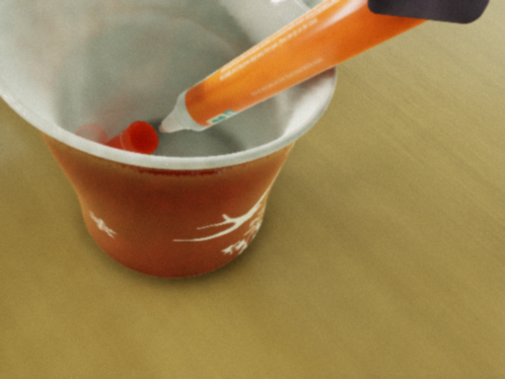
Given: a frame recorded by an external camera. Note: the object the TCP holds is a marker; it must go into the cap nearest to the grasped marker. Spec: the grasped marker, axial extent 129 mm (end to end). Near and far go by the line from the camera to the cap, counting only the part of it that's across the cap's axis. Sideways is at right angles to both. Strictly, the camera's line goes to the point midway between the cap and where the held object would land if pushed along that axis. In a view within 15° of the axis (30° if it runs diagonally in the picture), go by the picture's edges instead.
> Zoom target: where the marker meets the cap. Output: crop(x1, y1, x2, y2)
crop(110, 90, 210, 190)
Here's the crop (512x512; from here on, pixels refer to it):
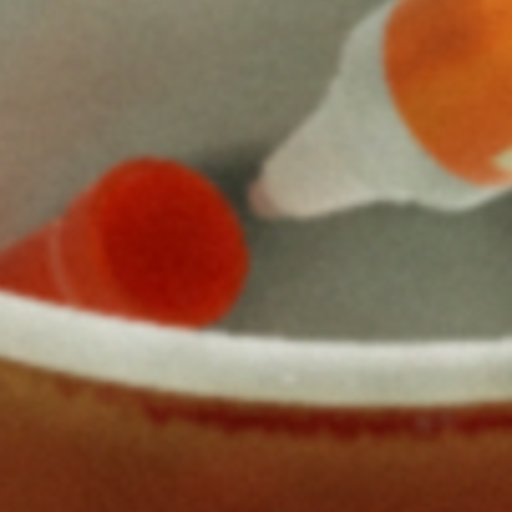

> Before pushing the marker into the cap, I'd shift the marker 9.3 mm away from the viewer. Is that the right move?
No. That move goes the wrong way. Tilt the marker's tail end 3° toward the bottom of the picture, pivoting on its leading end. Shift the marker 9.3 mm toward the viewer. Then push it straight in.
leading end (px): (261, 202)
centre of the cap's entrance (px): (169, 243)
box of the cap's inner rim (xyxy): [100, 172, 234, 314]
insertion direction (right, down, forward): [-0.76, 0.14, 0.64]
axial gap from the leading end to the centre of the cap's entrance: 2.1 mm
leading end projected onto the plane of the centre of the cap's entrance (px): (248, 208)
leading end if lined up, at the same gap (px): (182, 237)
